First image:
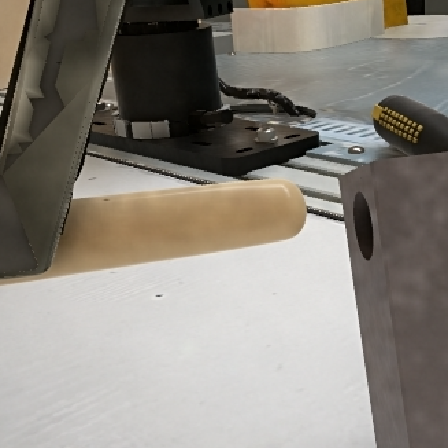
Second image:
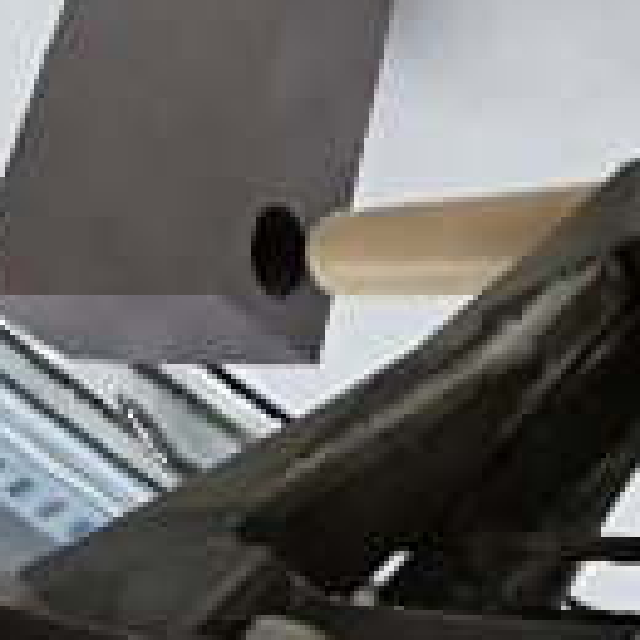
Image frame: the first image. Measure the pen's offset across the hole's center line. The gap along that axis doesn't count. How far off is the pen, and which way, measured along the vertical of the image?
4.7 mm toward the top

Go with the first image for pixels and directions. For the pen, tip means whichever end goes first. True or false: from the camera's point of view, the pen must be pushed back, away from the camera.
True

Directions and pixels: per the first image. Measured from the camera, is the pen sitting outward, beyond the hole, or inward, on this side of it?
Inward
